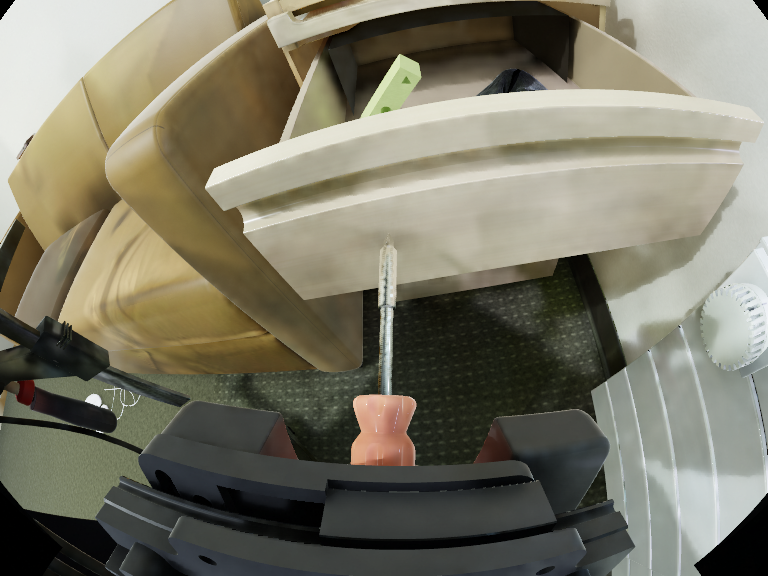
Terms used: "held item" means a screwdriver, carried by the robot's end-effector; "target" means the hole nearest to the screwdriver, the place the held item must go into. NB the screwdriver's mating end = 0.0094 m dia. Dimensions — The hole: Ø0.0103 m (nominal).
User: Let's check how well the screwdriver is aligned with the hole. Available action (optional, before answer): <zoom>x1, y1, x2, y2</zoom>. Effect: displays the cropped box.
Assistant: <zoom>280, 70, 550, 340</zoom>
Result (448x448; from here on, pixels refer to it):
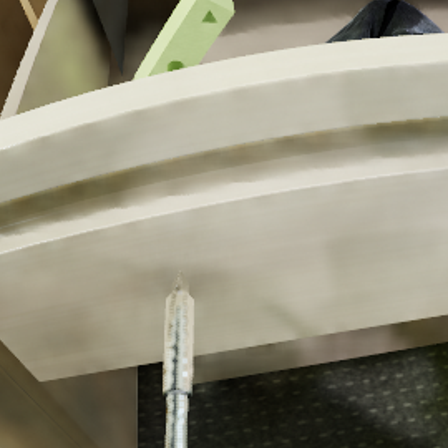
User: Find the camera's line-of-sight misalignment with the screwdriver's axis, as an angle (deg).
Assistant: 56 degrees
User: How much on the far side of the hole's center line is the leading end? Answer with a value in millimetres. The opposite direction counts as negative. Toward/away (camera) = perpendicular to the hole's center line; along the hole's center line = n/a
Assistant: -0.4
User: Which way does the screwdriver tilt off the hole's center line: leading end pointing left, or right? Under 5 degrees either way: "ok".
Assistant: ok
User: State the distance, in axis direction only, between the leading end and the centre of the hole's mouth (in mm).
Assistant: 149.9 mm
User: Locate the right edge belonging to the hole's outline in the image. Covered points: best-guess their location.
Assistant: [185, 68]
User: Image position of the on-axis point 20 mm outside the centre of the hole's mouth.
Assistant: [175, 85]
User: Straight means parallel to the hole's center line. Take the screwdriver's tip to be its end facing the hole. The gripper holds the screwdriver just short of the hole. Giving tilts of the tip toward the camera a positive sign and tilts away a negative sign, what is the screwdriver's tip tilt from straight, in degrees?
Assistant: +7°
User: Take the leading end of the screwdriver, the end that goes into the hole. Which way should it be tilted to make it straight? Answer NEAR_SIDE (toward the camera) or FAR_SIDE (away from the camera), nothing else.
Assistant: FAR_SIDE
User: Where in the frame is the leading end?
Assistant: [180, 272]
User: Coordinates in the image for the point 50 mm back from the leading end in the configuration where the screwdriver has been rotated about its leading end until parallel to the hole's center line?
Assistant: [177, 399]
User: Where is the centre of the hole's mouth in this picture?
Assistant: [175, 68]
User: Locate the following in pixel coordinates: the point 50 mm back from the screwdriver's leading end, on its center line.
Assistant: [177, 407]
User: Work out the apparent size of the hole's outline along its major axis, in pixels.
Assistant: 19 px
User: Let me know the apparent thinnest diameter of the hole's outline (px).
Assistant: 16 px
